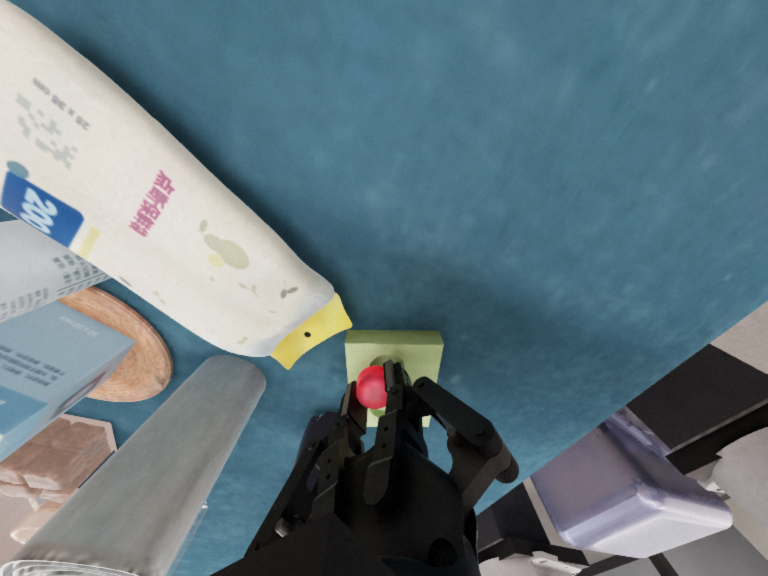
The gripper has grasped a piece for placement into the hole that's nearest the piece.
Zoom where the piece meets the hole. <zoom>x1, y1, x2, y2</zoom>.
<zoom>330, 330, 430, 430</zoom>
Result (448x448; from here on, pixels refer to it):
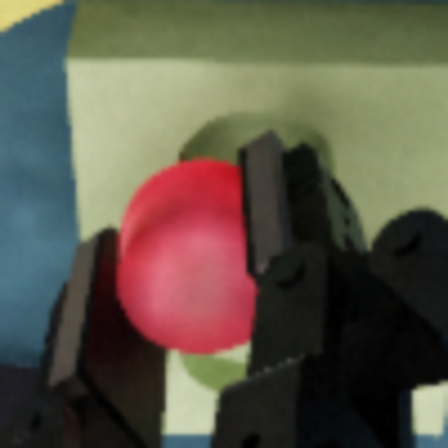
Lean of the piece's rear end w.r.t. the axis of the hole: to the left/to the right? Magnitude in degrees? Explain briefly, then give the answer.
Leading end at (202, 231)
10 mm back along its center line: (202, 267)
If it were straight, that would be at (201, 277)
The difference has a component of 1.4 px to the right
At about 5.61 px/mm, that's 1.4 / 5.61 = 0.2 mm
Its rear end leans asin(0.2 / 10) = 1° that way, so its leading end points to the left
Answer: right, 1 deg
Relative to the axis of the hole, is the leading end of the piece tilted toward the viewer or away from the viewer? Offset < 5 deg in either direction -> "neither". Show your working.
If it were straight, the piece would be seen about 50° from end-on
It's seen about 37° from end-on
Its rear end leans 50 - 37 = 13° toward the viewer, so its leading end points away from the viewer
Answer: away
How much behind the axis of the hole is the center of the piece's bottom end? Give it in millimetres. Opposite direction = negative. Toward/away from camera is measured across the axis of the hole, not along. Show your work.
Leading end at (202, 231), hole at (255, 170)
Gap along the axis ≈ 17.6 mm
Pushed straight in, it lands at (205, 159)
Its miss has a component of 10.9 px toward the viewer
Scale that way ≈ 3.56 px/mm
Offset = 10.9 / 3.56 = 3.1 mm
Answer: -3.1
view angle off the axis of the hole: 47 deg
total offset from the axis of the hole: 10.8 mm
